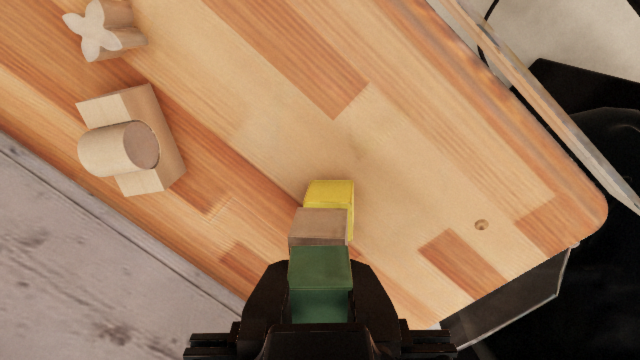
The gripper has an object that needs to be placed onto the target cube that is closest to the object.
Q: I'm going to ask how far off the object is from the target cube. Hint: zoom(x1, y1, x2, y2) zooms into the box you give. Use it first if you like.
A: zoom(270, 190, 400, 320)
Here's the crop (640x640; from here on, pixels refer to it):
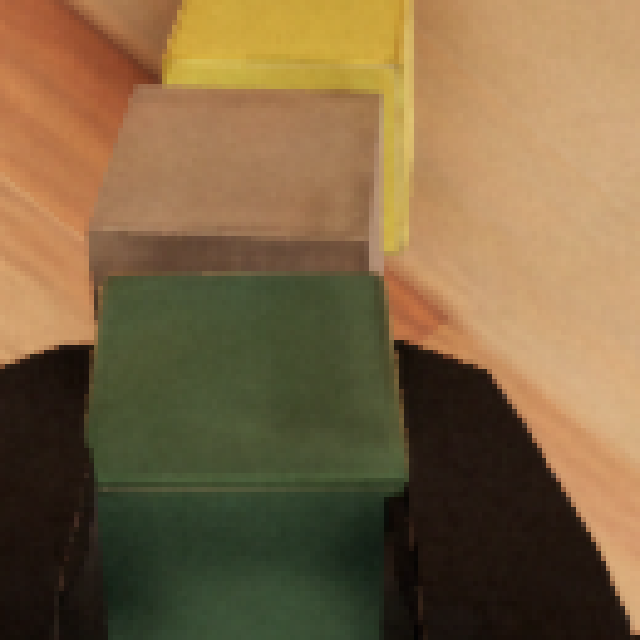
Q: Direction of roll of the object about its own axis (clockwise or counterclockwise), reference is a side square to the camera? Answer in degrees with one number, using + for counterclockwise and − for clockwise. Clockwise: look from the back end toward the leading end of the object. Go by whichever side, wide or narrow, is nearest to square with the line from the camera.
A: 0
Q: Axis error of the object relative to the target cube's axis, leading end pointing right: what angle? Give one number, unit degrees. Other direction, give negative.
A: -7
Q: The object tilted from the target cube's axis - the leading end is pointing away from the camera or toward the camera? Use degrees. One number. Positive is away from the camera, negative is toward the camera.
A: -1
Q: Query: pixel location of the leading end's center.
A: (244, 376)
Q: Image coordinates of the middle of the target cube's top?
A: (231, 346)
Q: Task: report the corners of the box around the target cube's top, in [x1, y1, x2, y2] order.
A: [82, 229, 371, 457]
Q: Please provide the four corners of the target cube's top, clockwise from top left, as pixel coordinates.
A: (82, 229), (370, 241), (371, 457), (104, 441)
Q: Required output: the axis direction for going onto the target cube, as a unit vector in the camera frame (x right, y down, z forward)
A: [0.12, -0.45, 0.89]
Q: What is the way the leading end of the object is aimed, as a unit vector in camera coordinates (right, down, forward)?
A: [0.00, -0.47, 0.88]
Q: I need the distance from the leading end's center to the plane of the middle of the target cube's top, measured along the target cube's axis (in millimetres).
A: 4 mm
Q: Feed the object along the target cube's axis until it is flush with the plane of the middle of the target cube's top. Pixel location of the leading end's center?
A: (249, 350)
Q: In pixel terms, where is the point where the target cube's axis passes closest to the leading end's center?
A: (226, 371)
